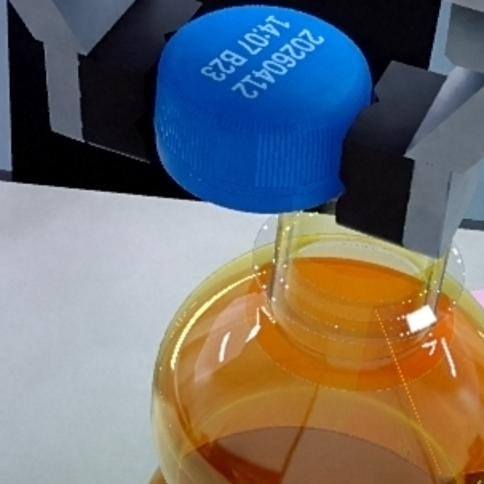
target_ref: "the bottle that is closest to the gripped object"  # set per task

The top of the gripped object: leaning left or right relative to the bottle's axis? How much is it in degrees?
left, 1 deg
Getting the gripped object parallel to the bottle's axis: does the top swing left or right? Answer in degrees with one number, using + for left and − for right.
-1
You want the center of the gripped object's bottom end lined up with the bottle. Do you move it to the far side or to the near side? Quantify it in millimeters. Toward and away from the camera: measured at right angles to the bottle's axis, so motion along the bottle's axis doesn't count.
far side, 5 mm
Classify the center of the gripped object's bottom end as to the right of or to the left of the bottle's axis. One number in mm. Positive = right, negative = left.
-16
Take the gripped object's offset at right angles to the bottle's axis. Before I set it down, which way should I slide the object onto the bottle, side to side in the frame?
Right
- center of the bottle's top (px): (361, 246)
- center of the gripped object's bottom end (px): (260, 146)
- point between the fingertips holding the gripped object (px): (264, 174)
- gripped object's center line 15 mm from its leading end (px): (267, 57)
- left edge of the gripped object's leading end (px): (157, 133)
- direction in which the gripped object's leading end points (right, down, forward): [-0.11, 0.75, 0.66]
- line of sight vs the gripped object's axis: 50 deg
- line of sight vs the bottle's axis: 47 deg
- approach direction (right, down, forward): [-0.13, 0.75, 0.65]
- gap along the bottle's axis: 21 mm
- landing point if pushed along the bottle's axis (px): (248, 257)
